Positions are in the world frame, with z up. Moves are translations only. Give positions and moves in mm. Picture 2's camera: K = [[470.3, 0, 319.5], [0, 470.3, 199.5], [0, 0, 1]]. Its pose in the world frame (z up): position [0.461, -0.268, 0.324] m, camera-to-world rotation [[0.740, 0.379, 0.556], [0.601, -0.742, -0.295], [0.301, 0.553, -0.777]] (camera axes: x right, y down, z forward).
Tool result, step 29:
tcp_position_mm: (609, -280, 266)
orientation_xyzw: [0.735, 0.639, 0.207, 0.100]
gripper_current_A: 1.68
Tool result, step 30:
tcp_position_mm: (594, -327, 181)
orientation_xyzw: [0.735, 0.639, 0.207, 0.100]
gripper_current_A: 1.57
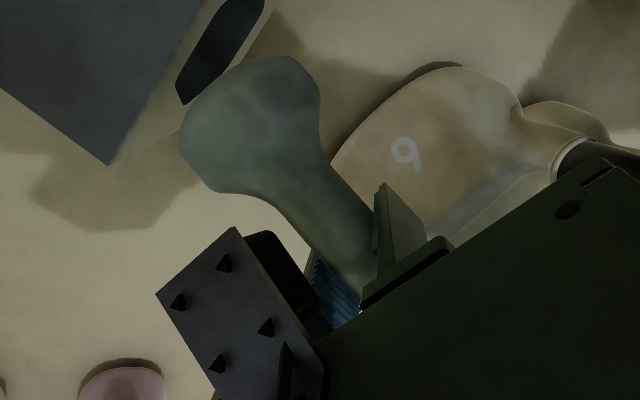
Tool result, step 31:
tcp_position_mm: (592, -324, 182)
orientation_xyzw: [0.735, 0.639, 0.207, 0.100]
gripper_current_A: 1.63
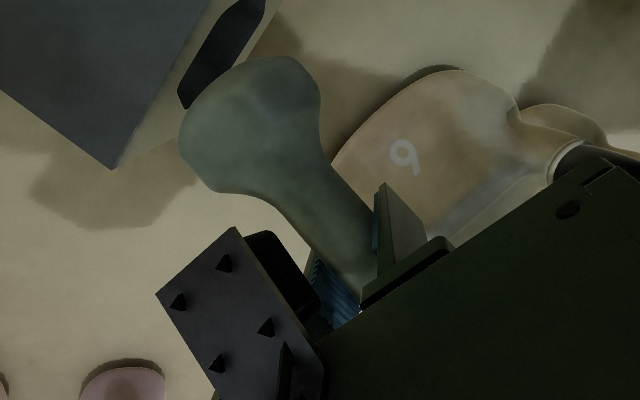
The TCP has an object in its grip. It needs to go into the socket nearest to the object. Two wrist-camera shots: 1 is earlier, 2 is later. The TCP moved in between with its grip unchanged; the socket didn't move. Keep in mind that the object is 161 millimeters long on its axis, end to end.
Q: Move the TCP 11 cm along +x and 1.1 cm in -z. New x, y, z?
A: (702, -324, 171)
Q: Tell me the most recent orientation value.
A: [0.735, 0.639, 0.207, 0.100]
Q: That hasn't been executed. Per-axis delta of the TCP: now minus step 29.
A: (-17, -44, -84)
